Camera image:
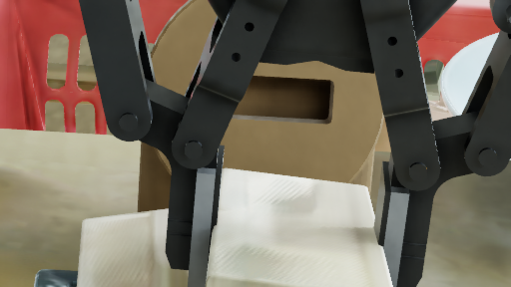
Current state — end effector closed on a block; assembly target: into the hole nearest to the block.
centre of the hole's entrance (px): (264, 98)
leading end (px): (291, 198)
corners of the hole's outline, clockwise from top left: (197, 72), (334, 80), (331, 124), (194, 116)
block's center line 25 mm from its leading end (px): (292, 214)
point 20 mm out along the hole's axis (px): (267, 103)
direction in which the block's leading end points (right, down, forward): [0.01, -0.17, 0.99]
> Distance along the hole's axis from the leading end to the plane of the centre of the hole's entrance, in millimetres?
Unclear from nearly end-on: probably 56 to 129 mm. A side view would settle it.
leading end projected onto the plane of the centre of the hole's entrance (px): (278, 165)
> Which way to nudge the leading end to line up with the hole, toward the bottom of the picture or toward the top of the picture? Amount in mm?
24.0 mm up
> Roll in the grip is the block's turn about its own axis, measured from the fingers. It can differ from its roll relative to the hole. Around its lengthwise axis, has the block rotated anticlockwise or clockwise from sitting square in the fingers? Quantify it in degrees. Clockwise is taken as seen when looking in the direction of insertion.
1.6° clockwise
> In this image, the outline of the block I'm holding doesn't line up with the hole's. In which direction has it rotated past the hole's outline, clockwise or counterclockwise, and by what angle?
Clockwise, 3.7°.
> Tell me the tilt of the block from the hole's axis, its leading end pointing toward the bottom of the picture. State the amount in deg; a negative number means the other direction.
-3.3
